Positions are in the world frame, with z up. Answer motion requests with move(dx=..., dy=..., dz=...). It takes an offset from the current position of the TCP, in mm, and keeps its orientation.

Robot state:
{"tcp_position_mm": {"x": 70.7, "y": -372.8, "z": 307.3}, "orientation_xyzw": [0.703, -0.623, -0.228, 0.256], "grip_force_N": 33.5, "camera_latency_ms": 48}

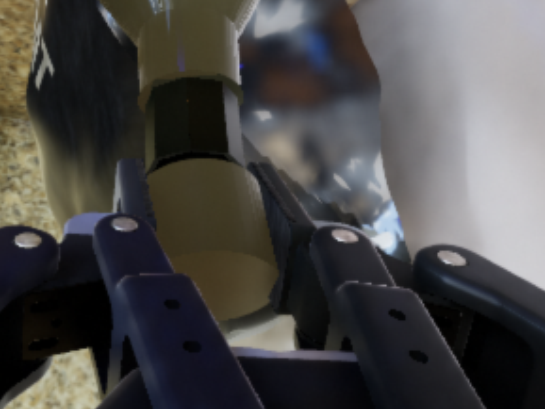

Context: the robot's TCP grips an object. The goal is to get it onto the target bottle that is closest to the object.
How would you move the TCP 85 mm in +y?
move(dx=0.0, dy=85.0, dz=0.0)

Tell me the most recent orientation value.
[0.703, -0.623, -0.228, 0.256]

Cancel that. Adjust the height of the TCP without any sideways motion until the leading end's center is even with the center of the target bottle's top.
move(dx=0.0, dy=0.0, dz=-9.0)
